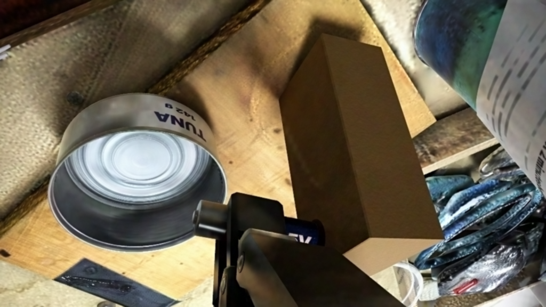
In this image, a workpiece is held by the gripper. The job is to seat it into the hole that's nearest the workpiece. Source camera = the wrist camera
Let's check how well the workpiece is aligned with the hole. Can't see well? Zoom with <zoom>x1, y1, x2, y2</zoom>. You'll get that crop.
<zoom>200, 127, 380, 307</zoom>
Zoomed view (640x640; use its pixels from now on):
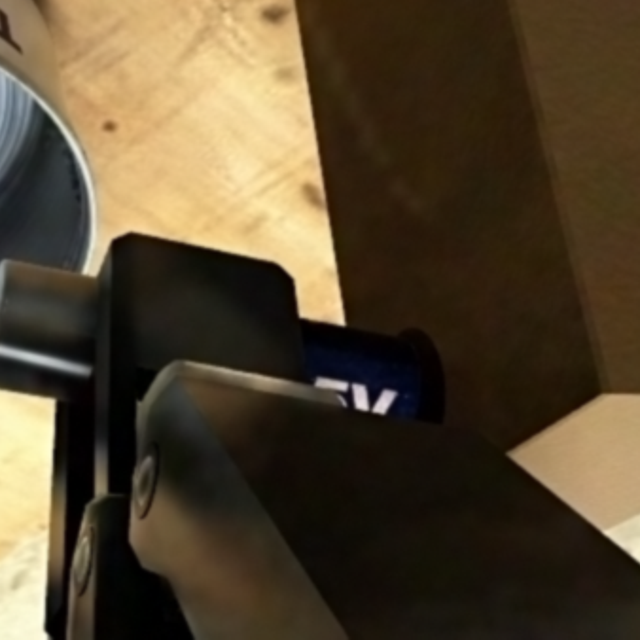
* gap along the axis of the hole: 4.9 mm
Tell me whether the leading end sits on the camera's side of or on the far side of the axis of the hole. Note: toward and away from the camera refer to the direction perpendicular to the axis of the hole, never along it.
camera's side
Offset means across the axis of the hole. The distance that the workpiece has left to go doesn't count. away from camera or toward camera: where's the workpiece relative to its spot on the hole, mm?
toward camera, 5.3 mm
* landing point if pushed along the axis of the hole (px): [433, 398]
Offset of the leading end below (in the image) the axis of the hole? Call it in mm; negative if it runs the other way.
0.3
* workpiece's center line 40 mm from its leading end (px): [68, 335]
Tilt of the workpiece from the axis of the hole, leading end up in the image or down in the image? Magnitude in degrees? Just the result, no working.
down, 8°
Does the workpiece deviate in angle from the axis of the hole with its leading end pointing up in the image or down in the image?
down
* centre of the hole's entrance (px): [411, 395]
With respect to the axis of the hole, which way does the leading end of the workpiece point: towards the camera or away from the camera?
towards
